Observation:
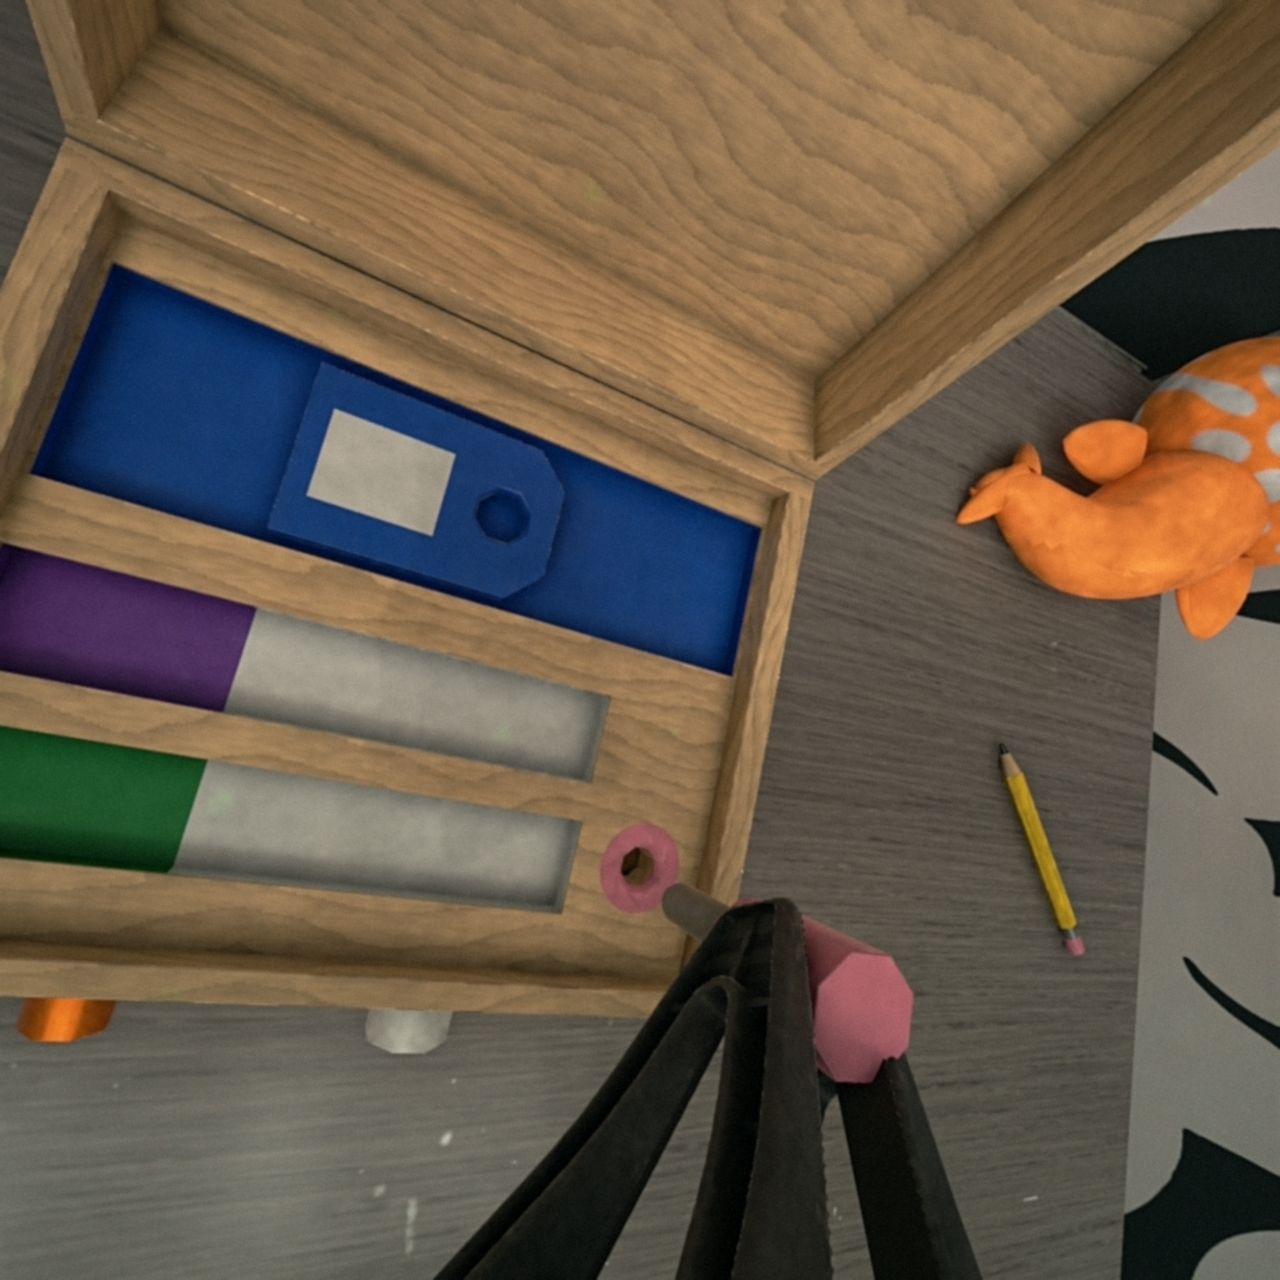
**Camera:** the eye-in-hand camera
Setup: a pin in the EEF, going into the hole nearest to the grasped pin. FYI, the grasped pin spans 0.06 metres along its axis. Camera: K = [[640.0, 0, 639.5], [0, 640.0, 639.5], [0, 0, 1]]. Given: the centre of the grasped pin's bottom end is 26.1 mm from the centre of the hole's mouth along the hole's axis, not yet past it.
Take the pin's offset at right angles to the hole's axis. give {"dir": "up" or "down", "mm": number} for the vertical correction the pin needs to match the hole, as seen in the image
{"dir": "down", "mm": 1.1}
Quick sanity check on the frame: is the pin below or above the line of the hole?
Above
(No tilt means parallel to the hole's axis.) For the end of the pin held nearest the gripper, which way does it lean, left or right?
left
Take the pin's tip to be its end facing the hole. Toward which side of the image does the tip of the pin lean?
Right
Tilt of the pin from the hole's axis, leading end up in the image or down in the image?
Down
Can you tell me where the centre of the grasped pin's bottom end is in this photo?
[672, 898]
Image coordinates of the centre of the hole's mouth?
[640, 867]
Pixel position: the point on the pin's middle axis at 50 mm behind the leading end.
[816, 987]
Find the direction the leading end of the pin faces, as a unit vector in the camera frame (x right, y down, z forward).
[-0.35, 0.13, 0.93]
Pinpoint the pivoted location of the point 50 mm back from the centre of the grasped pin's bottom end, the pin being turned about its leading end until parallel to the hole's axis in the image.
[837, 1008]
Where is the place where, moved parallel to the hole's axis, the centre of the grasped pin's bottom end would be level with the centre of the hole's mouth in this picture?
[623, 865]
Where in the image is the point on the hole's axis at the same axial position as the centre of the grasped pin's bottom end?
[691, 900]
